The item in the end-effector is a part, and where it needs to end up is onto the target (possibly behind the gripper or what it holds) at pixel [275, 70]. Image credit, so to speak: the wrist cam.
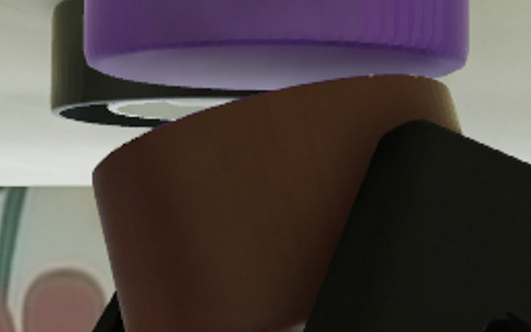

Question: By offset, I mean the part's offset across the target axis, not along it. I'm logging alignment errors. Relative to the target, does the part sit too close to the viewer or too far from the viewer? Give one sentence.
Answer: It sits too close to the viewer.
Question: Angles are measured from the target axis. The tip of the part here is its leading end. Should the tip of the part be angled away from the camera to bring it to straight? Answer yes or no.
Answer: no
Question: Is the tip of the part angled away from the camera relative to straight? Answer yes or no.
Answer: yes
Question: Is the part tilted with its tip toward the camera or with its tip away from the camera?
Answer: It's tilted 8° with its tip away from the camera.
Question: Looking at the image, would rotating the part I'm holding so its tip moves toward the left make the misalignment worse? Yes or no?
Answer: Yes
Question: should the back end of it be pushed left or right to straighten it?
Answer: left
